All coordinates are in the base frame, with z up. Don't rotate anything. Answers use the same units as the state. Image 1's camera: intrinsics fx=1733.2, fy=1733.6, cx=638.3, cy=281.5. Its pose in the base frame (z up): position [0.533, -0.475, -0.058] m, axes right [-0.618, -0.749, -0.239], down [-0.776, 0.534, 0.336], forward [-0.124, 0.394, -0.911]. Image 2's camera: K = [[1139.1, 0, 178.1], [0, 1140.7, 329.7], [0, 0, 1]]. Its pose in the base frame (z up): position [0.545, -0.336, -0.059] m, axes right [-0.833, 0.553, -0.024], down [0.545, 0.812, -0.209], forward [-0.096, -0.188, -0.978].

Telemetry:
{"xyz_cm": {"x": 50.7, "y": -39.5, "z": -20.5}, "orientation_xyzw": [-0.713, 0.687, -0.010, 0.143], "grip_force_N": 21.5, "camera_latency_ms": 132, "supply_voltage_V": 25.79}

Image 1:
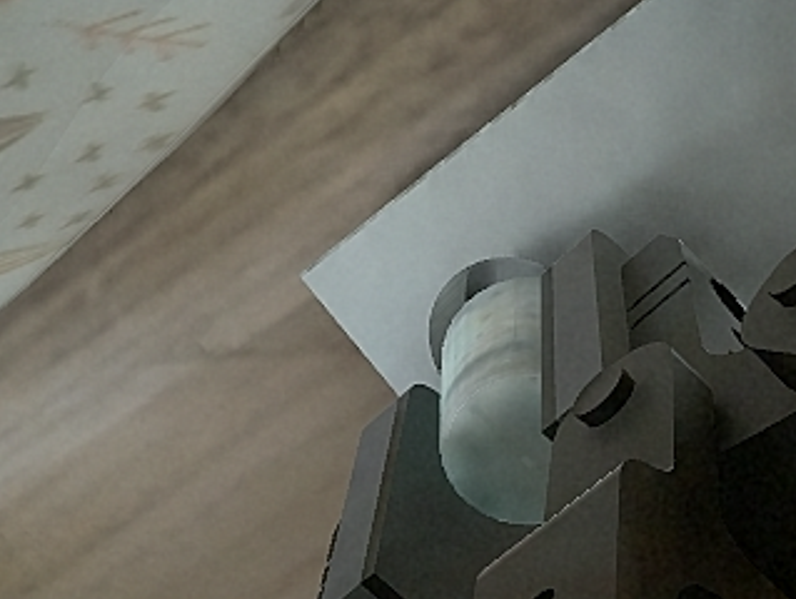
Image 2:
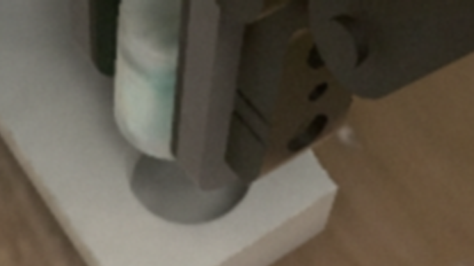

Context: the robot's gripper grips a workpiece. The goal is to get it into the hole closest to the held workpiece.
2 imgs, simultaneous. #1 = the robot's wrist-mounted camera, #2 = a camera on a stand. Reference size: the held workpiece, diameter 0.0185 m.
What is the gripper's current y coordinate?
-39.5 cm
